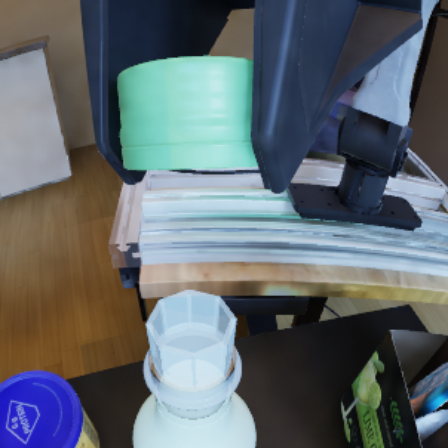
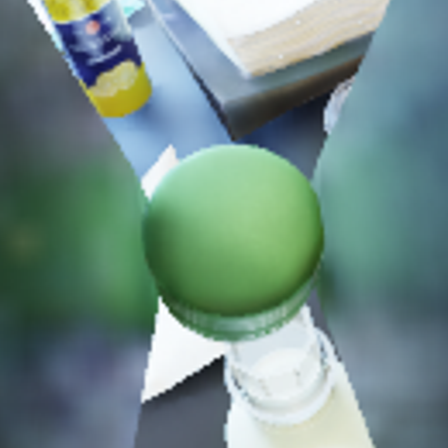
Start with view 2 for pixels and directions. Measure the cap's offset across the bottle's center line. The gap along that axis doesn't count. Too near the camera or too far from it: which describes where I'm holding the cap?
Too near the camera.

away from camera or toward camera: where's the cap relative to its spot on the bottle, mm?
toward camera, 5.6 mm

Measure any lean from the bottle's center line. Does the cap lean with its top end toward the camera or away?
toward

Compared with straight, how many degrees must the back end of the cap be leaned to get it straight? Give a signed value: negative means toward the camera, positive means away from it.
+18°

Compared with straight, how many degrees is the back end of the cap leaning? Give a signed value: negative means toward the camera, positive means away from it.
-18°

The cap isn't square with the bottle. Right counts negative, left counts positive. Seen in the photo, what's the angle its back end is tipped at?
-6°

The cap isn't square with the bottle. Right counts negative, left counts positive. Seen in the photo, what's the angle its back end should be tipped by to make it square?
6°

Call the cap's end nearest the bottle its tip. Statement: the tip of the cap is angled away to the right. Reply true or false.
false
